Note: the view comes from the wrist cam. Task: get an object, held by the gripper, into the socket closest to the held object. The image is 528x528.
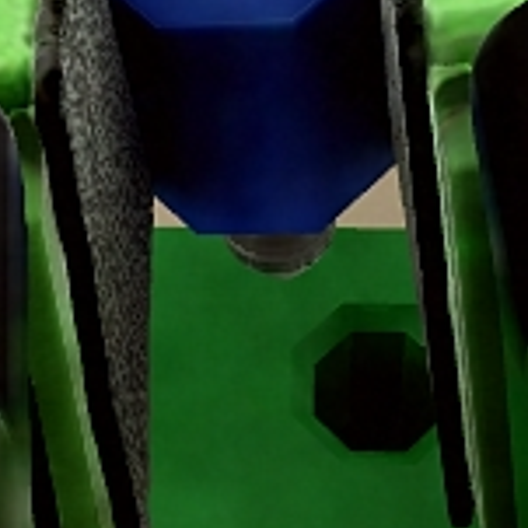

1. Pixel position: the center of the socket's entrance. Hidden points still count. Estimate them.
(379,381)
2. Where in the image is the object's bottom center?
(283,253)
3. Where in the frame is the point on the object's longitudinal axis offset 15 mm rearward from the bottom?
(264,129)
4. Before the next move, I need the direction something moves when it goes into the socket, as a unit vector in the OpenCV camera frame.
[0.02, 0.46, 0.89]
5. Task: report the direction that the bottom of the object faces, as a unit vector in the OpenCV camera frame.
[0.08, 0.47, 0.88]
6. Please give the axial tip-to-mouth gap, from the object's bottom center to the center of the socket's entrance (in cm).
2.08 cm
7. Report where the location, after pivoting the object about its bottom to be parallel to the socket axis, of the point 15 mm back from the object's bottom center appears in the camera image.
(279,133)
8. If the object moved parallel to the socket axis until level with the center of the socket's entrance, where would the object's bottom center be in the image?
(287,390)
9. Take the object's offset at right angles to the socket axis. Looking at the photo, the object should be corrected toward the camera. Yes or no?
No
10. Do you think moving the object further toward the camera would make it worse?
Yes
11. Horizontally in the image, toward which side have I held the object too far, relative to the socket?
The left.
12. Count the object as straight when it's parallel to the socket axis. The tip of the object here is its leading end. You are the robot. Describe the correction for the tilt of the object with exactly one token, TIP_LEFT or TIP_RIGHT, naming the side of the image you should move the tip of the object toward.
TIP_LEFT
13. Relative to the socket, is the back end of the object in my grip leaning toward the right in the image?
No
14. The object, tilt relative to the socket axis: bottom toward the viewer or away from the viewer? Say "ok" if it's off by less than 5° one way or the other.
ok
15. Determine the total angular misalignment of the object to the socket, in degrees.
3°
